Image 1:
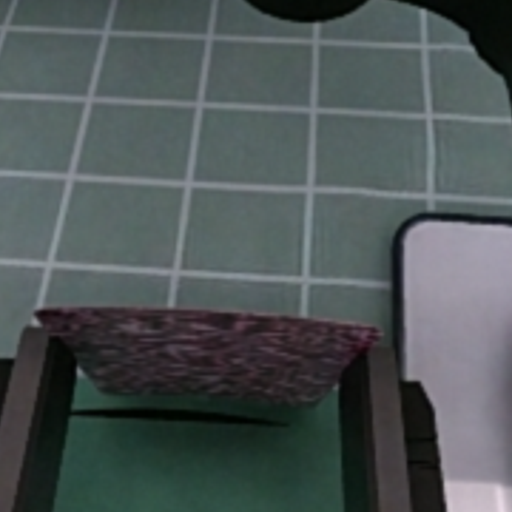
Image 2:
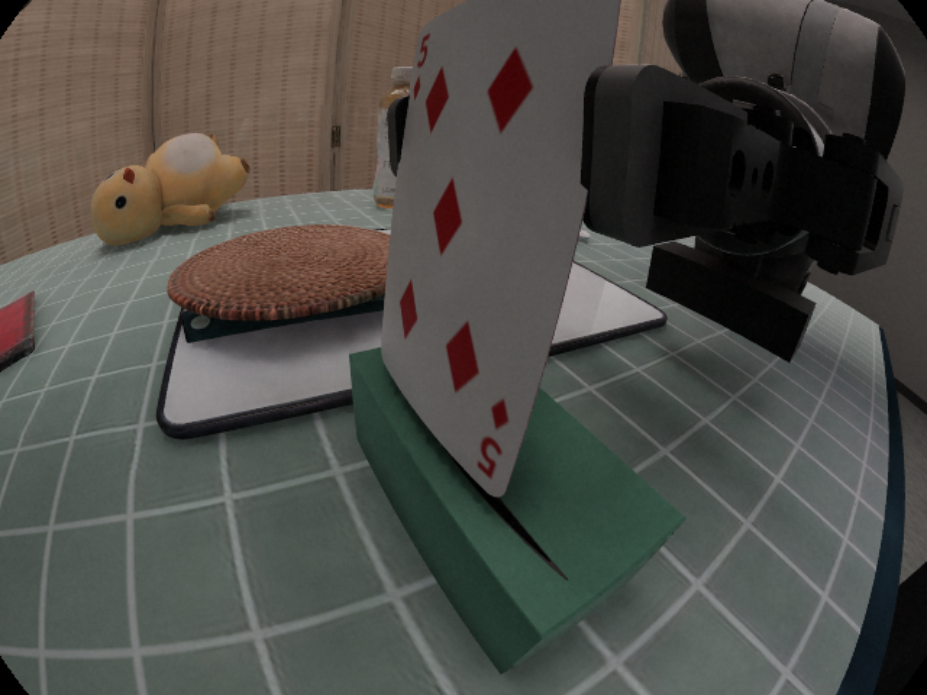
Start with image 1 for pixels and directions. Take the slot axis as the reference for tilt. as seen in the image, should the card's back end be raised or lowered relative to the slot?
it should be raised.
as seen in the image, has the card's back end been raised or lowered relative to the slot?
it's been lowered.
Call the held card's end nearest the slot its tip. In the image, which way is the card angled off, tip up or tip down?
Tip up
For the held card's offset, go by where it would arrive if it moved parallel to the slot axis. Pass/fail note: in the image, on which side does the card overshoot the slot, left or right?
Right
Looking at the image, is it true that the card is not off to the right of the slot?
No
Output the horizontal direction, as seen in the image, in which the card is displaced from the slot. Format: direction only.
right
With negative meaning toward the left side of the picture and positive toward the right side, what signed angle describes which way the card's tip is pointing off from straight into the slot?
-3°
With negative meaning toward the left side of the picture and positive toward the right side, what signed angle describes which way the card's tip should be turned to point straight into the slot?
+3°
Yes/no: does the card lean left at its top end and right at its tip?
no
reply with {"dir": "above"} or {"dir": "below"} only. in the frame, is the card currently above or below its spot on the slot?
{"dir": "above"}
